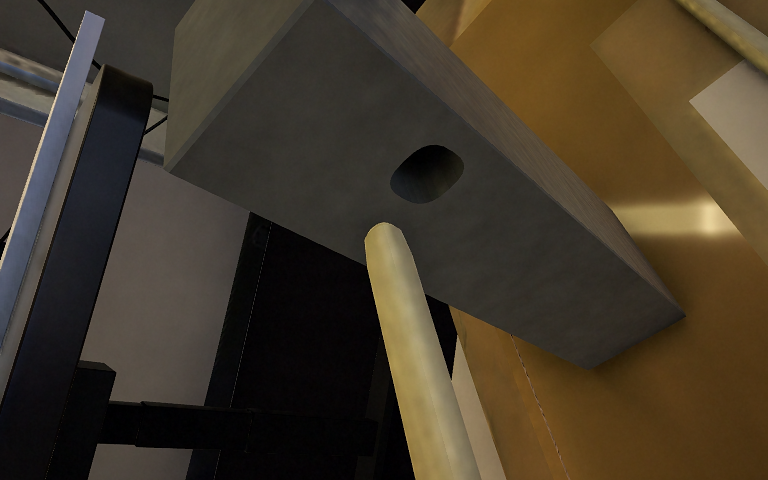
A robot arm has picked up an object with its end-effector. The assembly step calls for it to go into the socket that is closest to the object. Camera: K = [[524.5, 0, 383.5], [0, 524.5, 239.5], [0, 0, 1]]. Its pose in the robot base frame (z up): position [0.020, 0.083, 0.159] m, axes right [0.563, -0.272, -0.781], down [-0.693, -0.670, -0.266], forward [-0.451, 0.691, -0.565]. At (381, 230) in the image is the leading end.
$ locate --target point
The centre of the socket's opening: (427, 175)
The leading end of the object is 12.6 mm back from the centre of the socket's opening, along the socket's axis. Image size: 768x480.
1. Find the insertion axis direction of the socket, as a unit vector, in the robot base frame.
[0.10, 1.00, 0.00]

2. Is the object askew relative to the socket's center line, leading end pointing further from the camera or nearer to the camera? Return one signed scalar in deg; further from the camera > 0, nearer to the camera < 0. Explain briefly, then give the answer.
If it were straight, the object would be seen about 49° from end-on
It's seen about 56° from end-on
Its rear end leans 56 - 49 = 7° further from the camera, so its leading end points nearer to the camera
Answer: -7

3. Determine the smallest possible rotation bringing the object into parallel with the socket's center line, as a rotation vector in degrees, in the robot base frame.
[-5, 0, 6]

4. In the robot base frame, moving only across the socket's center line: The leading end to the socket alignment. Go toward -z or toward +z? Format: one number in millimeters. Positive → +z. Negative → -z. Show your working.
Move to the right ≈ 6.0 mm, along [0.79, -0.08, -0.61]
Move further from the camera ≈ 8.2 mm, along [-0.60, 0.06, -0.80]
z: 6.0 × -0.61 + 8.2 × -0.8 = -10.2 mm
Answer: -10.2

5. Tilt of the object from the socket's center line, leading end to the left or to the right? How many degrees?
right, 2 degrees

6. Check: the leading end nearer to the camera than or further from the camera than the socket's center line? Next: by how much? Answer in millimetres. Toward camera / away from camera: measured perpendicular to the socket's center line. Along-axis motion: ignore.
nearer, 8.2 mm

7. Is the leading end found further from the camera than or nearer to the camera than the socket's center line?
nearer

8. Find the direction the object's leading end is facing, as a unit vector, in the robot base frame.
[0.20, 0.98, 0.08]

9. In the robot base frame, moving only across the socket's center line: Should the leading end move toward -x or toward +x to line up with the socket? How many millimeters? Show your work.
Move to the right ≈ 6.0 mm, along [0.79, -0.08, -0.61]
Move further from the camera ≈ 8.2 mm, along [-0.60, 0.06, -0.80]
x: 6.0 × 0.79 + 8.2 × -0.6 = -0.2 mm
Answer: -x, 0.2 mm

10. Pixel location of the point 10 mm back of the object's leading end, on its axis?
(409, 336)

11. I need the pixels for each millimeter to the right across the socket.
8.9

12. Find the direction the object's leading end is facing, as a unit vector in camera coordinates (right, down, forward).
[-0.22, -0.81, 0.54]

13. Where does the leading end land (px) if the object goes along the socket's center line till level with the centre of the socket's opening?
(355, 140)
